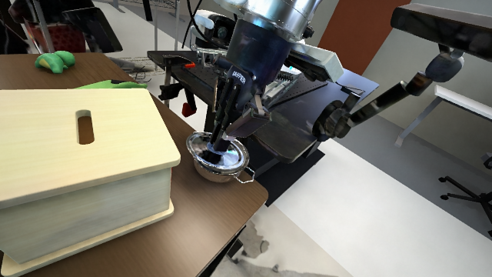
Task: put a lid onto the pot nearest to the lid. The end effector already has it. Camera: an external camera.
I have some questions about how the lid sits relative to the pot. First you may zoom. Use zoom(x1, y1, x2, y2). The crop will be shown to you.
zoom(140, 100, 260, 220)
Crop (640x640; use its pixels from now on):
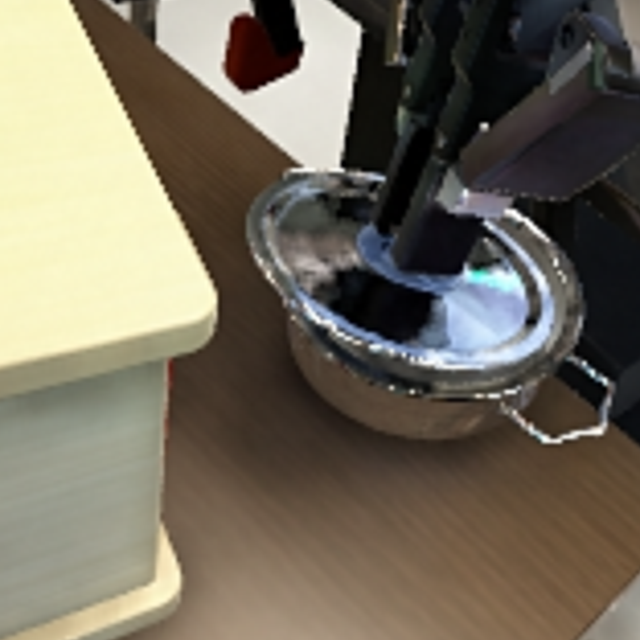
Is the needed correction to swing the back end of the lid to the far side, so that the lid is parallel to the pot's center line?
no
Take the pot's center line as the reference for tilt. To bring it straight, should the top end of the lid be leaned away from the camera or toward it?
Lean it 11 degrees toward the camera.
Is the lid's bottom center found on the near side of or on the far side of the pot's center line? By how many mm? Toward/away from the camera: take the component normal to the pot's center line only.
near side, 14.3 mm
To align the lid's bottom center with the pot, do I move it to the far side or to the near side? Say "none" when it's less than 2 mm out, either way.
far side
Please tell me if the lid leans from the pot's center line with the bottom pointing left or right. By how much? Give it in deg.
left, 8°
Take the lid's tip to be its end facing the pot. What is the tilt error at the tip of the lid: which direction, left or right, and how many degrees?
Left, 8°
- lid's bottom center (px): (406, 265)
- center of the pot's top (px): (437, 276)
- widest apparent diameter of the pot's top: 312 px
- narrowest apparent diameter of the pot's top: 212 px
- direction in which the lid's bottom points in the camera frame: [-0.41, 0.82, 0.41]
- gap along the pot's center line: 14.8 mm
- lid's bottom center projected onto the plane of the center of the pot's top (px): (398, 299)
